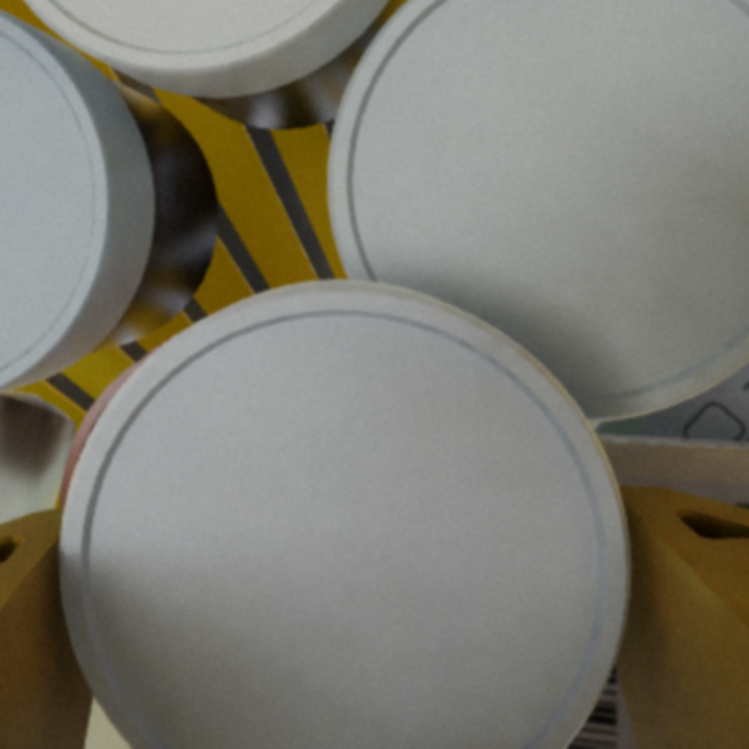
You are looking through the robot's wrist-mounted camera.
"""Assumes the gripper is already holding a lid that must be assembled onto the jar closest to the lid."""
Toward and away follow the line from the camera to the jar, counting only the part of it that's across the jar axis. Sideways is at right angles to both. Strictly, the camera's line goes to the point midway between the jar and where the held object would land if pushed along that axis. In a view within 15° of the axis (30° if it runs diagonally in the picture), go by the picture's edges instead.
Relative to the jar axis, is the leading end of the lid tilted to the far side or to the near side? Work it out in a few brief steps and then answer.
Leading end at (340, 521)
10 mm back along its center line: (340, 553)
If it were straight, that would be at (327, 553)
The difference has a component of 7.1 px to the near side
At about 9.56 px/mm, that's 7.1 / 9.56 = 0.7 mm
Its tail end leans asin(0.7 / 10) = 4° that way, so its leading end points to the far side
=> Far side

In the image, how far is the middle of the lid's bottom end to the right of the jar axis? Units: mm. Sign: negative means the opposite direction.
9.9

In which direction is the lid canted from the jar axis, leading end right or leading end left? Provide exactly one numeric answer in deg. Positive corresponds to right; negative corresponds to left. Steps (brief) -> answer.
Leading end at (340, 521)
10 mm back along its center line: (340, 553)
If it were straight, that would be at (327, 553)
The difference has a component of 11.5 px right
At about 10.17 px/mm, that's 11.5 / 10.17 = 1.1 mm
Its tail end leans asin(1.1 / 10) = 6° that way, so its leading end points left
=> -6

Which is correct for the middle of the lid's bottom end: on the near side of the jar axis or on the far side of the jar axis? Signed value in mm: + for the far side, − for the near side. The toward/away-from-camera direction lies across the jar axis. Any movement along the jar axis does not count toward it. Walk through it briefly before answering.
Leading end at (340, 521), jar at (239, 525)
Gap along the axis ≈ 7.8 mm
Pushed straight on, it lands at (348, 500)
Its miss has a component of 79.9 px to the near side
Scale that way ≈ 7.8 px/mm
Offset = 79.9 / 7.8 = 10.2 mm
=> -10.2
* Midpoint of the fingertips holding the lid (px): (340, 532)
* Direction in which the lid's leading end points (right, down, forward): [0.05, -0.04, 1.00]
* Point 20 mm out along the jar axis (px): (189, 591)
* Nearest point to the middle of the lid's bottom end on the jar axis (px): (222, 547)
